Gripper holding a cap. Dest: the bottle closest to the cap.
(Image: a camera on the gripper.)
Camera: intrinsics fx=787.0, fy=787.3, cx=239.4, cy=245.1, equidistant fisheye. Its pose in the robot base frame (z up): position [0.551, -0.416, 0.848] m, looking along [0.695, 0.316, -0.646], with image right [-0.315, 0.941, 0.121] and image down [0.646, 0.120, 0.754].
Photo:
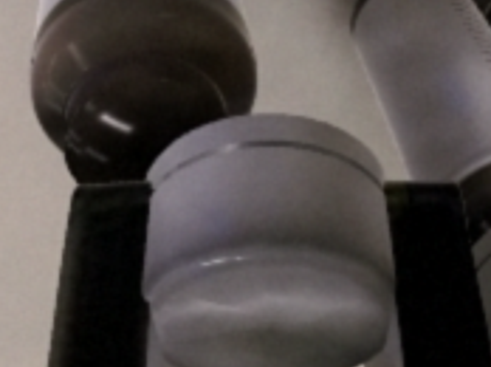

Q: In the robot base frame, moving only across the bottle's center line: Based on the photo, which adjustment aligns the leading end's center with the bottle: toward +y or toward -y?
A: -y
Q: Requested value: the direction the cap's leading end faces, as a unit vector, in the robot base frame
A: [-0.10, 0.09, -0.99]
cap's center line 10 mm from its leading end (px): (268, 294)
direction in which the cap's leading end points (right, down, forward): [-0.01, -0.80, 0.60]
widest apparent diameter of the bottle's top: 167 px
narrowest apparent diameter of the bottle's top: 124 px
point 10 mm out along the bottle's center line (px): (152, 229)
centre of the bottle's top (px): (147, 152)
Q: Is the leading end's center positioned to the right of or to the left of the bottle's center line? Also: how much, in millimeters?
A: 10.2 mm right
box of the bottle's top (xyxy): [63, 85, 230, 209]
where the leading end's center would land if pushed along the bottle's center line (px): (252, 134)
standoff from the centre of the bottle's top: 8.6 mm
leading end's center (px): (265, 198)
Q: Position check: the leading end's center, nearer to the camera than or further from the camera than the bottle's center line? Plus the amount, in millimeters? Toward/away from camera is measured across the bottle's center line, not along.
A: 0.5 mm nearer
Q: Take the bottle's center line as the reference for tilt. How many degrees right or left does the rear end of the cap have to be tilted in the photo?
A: 7° right.
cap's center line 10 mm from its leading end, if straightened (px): (283, 288)
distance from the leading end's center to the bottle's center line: 10.2 mm
